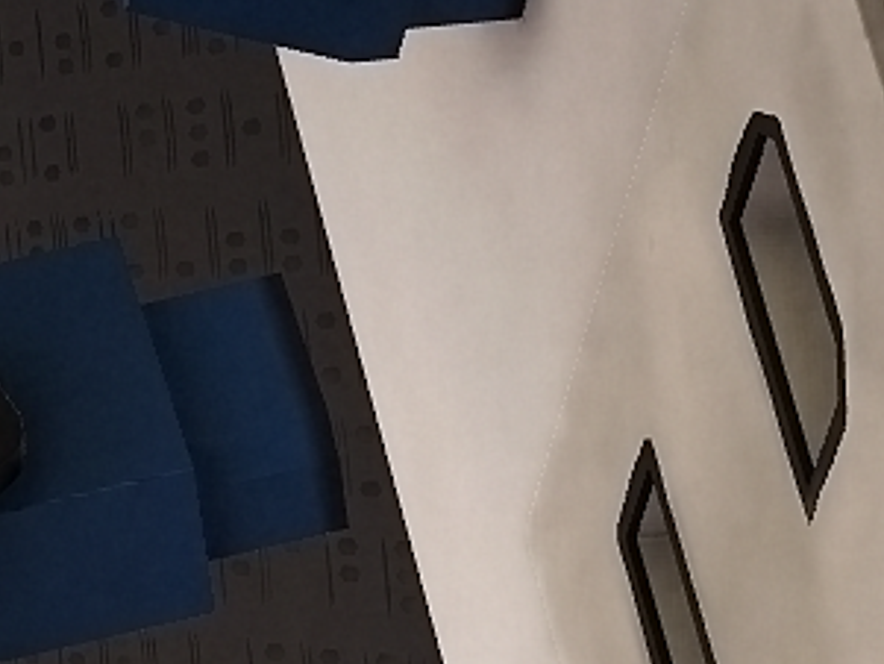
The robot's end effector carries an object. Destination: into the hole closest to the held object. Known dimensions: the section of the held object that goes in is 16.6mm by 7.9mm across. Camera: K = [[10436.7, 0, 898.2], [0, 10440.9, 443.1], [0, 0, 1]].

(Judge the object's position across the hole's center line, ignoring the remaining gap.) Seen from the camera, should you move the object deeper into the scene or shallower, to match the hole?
Shallower
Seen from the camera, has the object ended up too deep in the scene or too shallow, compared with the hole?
Too deep
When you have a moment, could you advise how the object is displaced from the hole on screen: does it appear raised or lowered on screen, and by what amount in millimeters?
Lowered, 2.5 mm
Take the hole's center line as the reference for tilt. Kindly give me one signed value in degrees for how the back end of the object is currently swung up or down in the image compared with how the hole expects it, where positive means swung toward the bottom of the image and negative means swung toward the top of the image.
+7.4°
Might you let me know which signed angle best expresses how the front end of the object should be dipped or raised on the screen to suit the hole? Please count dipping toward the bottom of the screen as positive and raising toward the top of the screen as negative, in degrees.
+7.4°
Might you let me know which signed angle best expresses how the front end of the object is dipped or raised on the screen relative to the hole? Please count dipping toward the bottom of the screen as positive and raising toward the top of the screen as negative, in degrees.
-7.4°
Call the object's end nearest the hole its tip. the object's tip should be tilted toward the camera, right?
no
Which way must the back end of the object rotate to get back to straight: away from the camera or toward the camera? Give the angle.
Toward the camera, 9.0°
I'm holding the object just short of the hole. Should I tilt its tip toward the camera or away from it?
Away from the camera.
